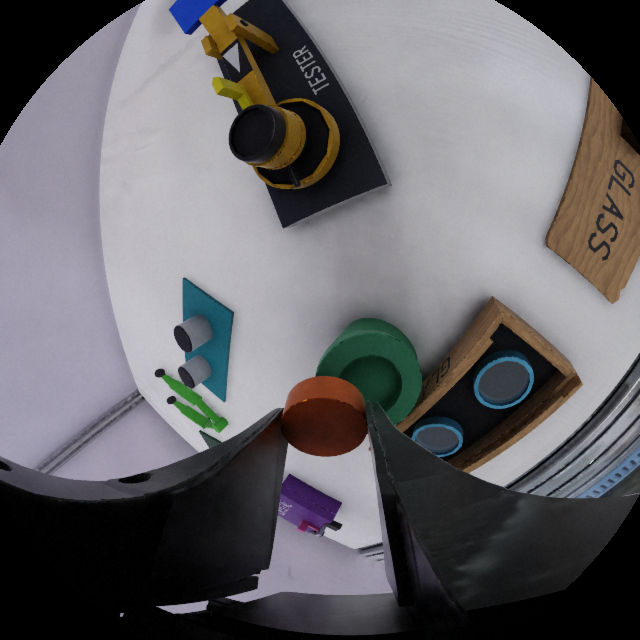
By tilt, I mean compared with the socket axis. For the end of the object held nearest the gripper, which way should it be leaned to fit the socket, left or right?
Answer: right

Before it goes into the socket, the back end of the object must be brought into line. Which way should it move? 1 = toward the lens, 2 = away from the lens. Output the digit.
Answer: 1

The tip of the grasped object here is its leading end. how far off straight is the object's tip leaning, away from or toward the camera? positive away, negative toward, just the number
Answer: -15.0°

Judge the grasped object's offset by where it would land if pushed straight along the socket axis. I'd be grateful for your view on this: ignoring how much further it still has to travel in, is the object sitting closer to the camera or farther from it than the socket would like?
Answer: closer

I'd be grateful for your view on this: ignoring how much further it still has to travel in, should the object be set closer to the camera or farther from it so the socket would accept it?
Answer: farther

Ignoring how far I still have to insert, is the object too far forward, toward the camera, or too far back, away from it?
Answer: It's too far forward.

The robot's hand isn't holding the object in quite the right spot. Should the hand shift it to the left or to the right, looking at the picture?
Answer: It should shift it to the right.
